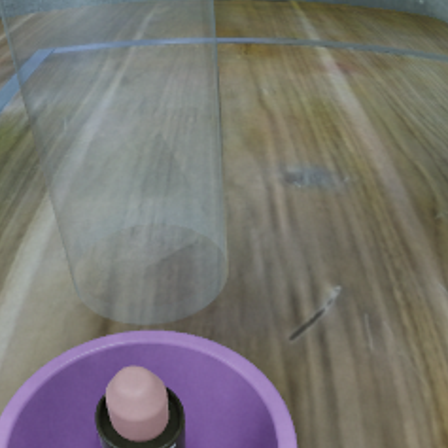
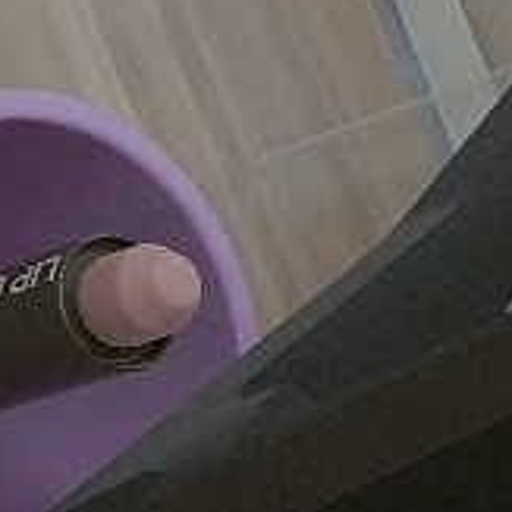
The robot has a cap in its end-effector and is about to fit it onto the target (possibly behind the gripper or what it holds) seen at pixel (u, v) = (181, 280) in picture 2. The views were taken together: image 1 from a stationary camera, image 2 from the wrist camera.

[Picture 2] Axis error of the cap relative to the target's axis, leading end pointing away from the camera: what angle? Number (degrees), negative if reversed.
-2
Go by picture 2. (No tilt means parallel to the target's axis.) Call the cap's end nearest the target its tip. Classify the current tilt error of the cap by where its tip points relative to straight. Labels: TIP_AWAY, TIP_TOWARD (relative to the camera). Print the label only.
TIP_TOWARD
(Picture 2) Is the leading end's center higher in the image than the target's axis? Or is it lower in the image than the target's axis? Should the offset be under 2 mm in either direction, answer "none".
none
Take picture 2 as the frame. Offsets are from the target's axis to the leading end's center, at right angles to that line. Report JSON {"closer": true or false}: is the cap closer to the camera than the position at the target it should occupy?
{"closer": true}
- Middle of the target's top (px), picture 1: (133, 378)
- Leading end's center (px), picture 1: (149, 268)
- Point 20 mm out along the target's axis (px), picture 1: (116, 280)
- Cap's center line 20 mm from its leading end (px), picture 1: (124, 121)
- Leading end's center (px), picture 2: (302, 245)
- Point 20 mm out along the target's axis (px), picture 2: (317, 237)
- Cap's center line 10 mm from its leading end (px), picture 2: (378, 220)
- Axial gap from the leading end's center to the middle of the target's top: 0.022 m
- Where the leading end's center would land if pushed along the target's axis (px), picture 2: (151, 293)
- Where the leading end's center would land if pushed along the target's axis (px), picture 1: (161, 380)
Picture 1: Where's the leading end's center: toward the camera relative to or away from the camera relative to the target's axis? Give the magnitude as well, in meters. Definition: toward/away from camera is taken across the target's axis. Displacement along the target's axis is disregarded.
Toward, 0.001 m
